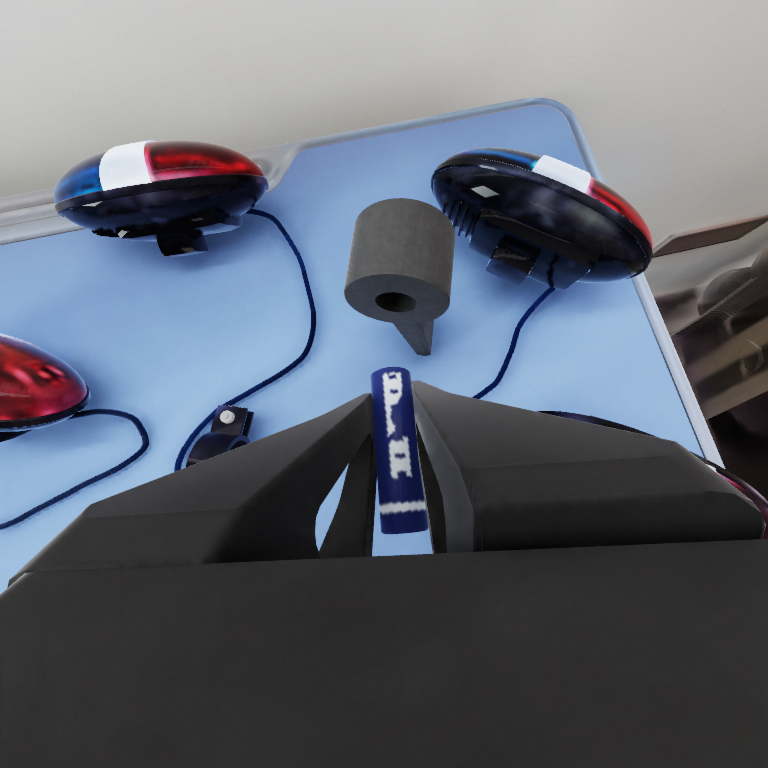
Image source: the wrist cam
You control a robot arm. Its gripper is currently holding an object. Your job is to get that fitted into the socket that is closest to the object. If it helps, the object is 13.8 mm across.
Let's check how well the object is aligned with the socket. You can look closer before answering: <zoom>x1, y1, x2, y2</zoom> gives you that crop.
<zoom>200, 240, 550, 590</zoom>
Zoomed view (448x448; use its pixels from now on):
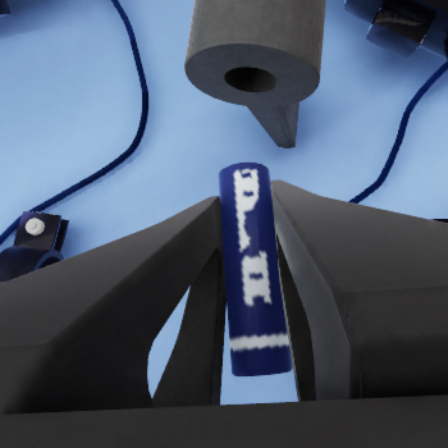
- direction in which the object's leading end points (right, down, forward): [-0.08, -0.93, 0.37]
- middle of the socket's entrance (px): [251, 80]
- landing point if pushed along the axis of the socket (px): [253, 82]

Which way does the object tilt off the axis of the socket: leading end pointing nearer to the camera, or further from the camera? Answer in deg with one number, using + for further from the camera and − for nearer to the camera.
10

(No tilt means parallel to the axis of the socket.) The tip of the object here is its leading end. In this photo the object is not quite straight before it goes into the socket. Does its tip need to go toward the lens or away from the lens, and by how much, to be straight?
Toward the lens, 10°
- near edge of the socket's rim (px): [252, 67]
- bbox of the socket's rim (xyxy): [224, 66, 278, 92]
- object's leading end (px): [243, 169]
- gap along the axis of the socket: 25.5 mm
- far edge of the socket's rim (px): [249, 92]
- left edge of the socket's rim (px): [224, 77]

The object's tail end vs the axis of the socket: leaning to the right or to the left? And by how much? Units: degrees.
right, 11°

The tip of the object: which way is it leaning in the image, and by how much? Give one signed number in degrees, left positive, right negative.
11°
